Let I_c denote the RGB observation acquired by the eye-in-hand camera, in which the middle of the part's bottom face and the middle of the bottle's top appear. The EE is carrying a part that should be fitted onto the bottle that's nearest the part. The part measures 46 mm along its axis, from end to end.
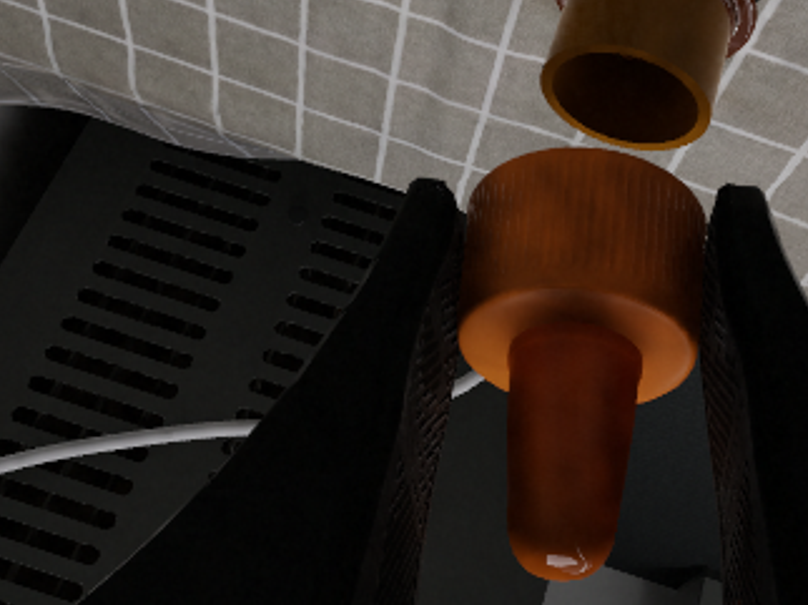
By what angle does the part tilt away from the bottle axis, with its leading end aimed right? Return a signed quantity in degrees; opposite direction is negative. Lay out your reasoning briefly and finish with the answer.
Leading end at (586, 221)
30 mm back along its center line: (567, 432)
If it were straight, that would be at (522, 438)
The difference has a component of 41.3 px right
At about 8.59 px/mm, that's 41.3 / 8.59 = 4.8 mm
Its tail end leans asin(4.8 / 30) = 9° that way, so its leading end points left
So: -9
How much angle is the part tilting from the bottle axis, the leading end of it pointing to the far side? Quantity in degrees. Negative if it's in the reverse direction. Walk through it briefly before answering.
If it were straight, the part would be seen about 62° from end-on
It's seen about 54° from end-on
Its tail end leans 62 - 54 = 8° to the near side, so its leading end points to the far side
So: 8
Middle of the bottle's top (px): (624, 100)
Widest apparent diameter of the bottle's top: 176 px
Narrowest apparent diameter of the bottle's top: 98 px
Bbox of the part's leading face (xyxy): [467, 144, 706, 287]
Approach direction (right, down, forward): [0.26, -0.78, 0.57]
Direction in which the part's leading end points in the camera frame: [0.08, -0.72, 0.69]
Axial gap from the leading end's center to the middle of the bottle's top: 20.1 mm
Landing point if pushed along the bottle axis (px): (622, 100)
